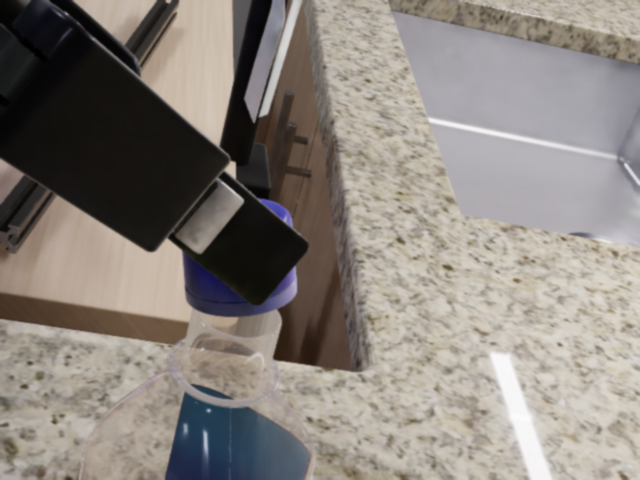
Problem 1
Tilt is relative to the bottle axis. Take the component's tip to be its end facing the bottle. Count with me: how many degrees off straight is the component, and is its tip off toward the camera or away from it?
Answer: 7 degrees, toward the camera.

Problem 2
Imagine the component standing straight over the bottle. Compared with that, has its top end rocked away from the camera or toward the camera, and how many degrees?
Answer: Away from the camera, 7 degrees.

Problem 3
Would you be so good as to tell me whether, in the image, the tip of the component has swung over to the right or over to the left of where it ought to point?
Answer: It has swung 16° over to the right.
